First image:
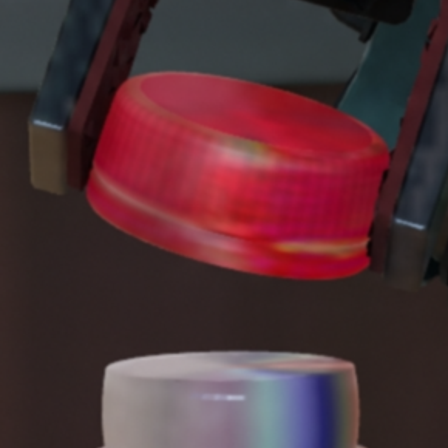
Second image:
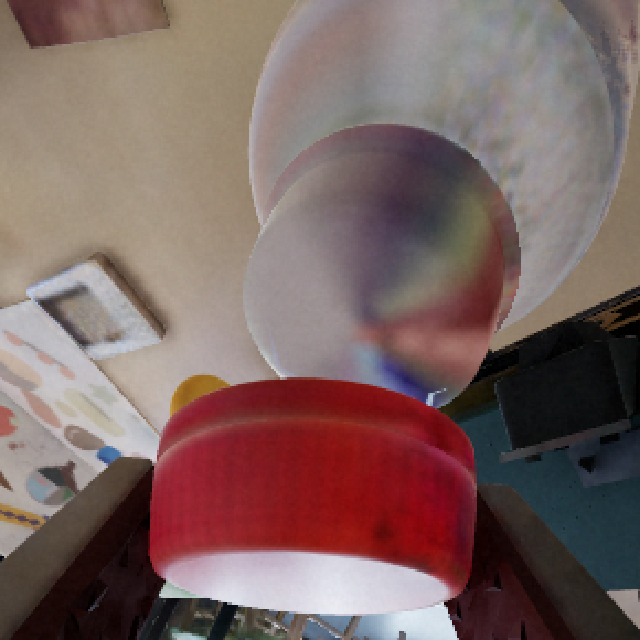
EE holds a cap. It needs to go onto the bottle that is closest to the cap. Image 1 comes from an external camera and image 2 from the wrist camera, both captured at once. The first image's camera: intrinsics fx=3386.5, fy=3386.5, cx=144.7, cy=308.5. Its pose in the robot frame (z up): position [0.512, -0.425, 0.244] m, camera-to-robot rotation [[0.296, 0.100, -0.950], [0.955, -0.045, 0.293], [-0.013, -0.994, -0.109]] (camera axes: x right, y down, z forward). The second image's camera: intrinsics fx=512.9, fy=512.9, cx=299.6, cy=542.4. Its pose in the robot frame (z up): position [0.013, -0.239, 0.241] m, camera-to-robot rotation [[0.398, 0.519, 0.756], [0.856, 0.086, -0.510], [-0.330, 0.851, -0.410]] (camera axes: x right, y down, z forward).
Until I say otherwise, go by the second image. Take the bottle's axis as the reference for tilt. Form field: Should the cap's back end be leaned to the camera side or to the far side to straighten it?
The back end should be leaned 6° to the camera side.
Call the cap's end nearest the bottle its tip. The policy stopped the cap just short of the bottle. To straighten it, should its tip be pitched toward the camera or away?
Its tip should be pitched away from the camera.
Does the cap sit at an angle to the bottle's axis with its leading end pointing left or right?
left
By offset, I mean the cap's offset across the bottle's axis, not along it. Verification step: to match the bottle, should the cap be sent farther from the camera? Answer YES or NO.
NO
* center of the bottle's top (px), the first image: [229, 366]
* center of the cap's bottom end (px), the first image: [227, 227]
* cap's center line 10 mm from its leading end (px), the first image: [244, 160]
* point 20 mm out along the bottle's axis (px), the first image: [228, 227]
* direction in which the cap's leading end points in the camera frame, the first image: [-0.22, 0.93, 0.29]
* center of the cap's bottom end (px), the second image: [315, 466]
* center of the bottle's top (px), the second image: [358, 333]
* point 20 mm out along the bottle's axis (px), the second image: [313, 440]
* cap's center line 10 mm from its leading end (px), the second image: [310, 536]
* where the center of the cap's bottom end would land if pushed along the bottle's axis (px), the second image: [357, 361]
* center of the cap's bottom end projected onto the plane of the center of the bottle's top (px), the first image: [229, 371]
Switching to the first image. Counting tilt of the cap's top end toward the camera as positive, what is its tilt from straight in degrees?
11°
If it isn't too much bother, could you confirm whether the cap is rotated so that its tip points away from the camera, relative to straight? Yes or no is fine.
Yes
